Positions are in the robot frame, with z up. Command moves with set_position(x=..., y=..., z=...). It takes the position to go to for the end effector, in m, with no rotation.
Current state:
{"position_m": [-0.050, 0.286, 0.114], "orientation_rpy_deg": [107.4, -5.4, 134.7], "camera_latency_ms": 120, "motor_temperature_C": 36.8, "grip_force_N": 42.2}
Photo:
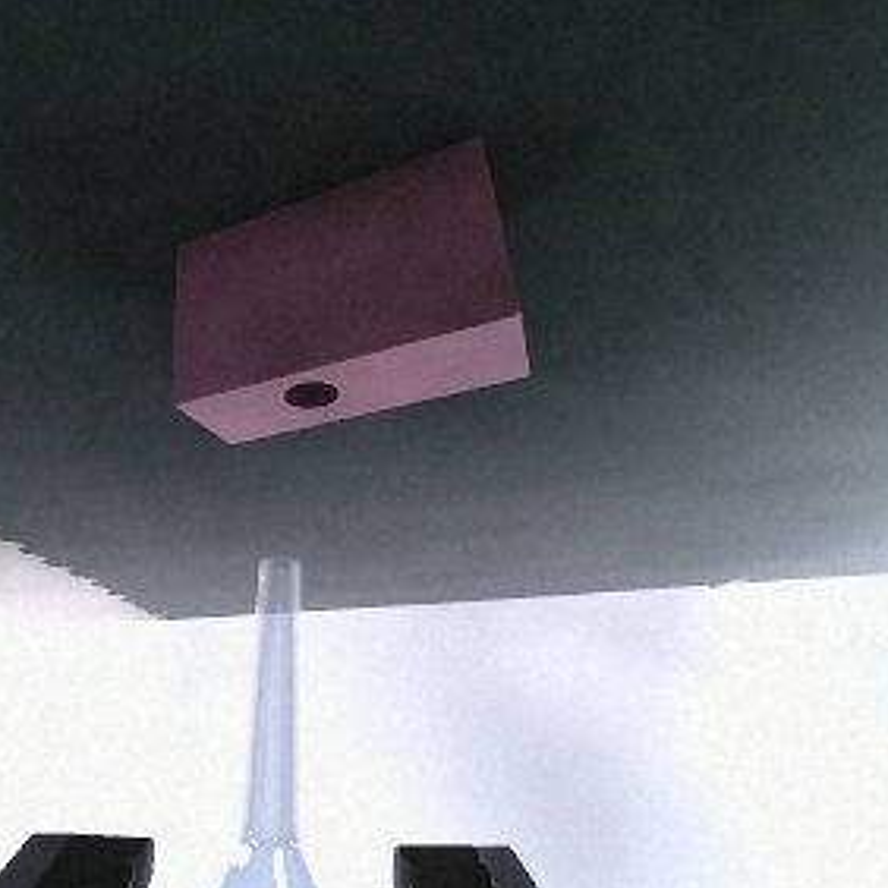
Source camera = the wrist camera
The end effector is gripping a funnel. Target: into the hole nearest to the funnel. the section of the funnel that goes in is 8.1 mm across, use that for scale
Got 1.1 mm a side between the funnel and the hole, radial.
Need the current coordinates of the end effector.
[-0.050, 0.286, 0.114]
